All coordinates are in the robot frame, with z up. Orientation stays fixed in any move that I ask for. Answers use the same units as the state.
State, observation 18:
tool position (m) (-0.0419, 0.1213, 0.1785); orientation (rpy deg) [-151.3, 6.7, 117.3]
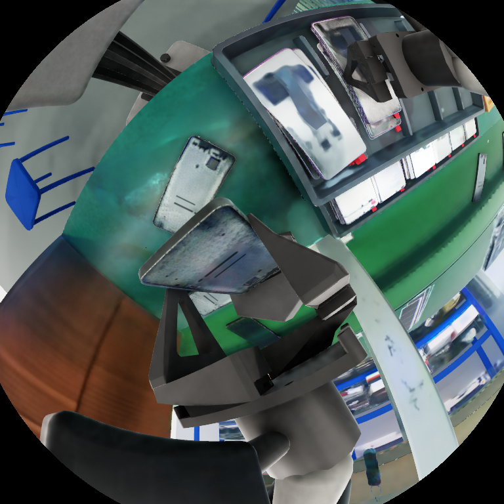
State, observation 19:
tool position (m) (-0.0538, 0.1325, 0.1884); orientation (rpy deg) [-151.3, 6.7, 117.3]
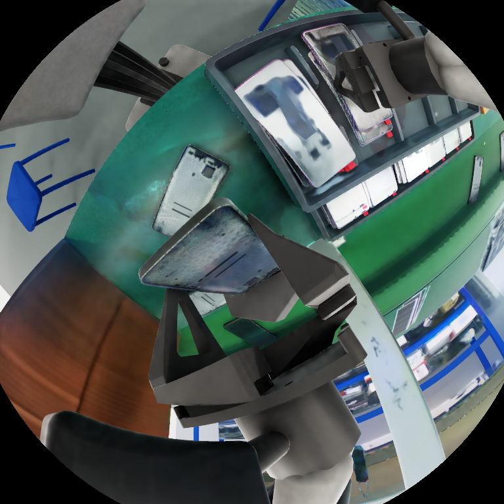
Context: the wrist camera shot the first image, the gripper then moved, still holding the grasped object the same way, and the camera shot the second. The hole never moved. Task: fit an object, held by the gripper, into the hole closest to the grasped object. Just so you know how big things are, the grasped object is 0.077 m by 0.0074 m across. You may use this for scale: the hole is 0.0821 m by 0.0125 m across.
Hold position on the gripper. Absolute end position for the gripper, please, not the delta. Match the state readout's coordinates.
(-0.0538, 0.1325, 0.1884)
